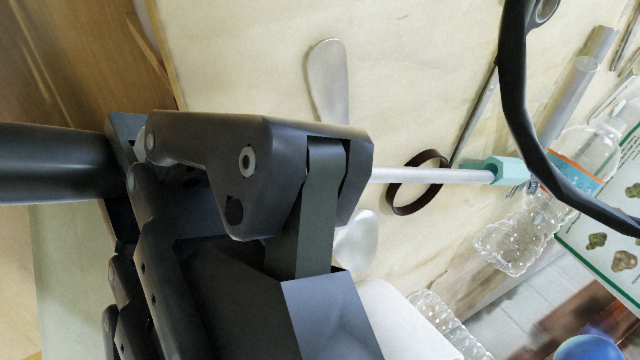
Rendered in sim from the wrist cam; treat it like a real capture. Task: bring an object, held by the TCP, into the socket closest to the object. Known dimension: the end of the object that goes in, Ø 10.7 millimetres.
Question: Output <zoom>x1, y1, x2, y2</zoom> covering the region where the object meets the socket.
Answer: <zoom>440, 130, 540, 230</zoom>
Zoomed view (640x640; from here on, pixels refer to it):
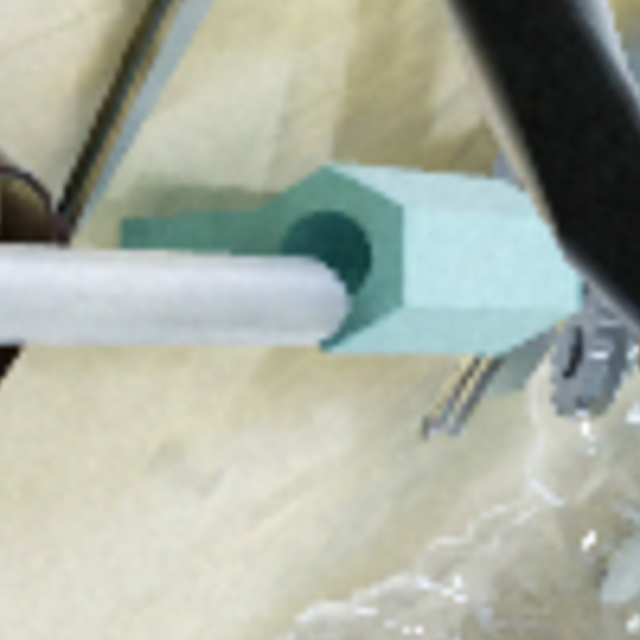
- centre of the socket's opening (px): (324, 258)
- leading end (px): (314, 302)
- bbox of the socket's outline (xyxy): [278, 209, 372, 306]
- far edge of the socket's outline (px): (279, 256)
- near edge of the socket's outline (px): (372, 259)
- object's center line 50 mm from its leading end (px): (84, 296)
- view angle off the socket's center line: 27 deg
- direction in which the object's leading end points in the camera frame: [0.78, 0.01, 0.63]
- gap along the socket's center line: 2.1 mm
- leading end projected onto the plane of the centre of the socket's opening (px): (323, 302)
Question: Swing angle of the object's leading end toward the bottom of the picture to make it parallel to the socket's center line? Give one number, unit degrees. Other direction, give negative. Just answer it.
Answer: 0
